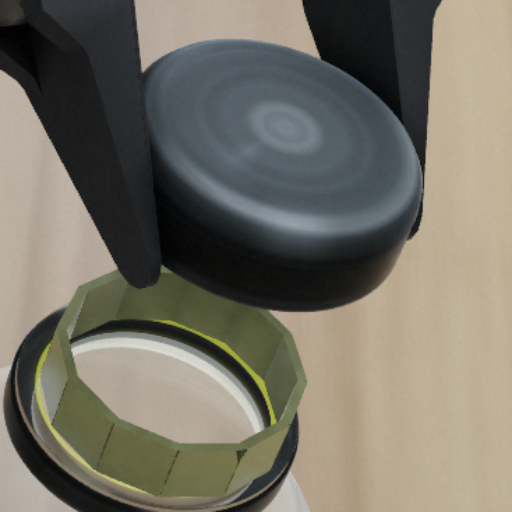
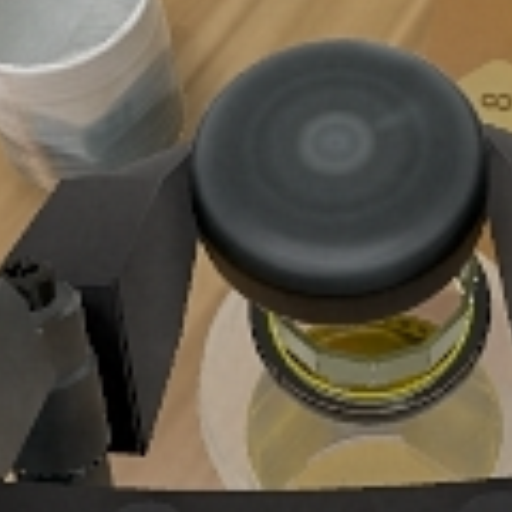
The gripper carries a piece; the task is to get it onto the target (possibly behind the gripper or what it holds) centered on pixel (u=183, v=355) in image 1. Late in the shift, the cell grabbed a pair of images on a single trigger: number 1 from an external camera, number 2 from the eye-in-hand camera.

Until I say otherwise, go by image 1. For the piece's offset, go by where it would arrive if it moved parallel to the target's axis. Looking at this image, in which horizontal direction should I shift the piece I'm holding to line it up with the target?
To the left.
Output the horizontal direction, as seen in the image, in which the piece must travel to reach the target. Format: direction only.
left
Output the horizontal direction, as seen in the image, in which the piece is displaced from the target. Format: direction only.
right
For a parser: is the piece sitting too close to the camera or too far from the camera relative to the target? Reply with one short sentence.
It is too far from the camera.
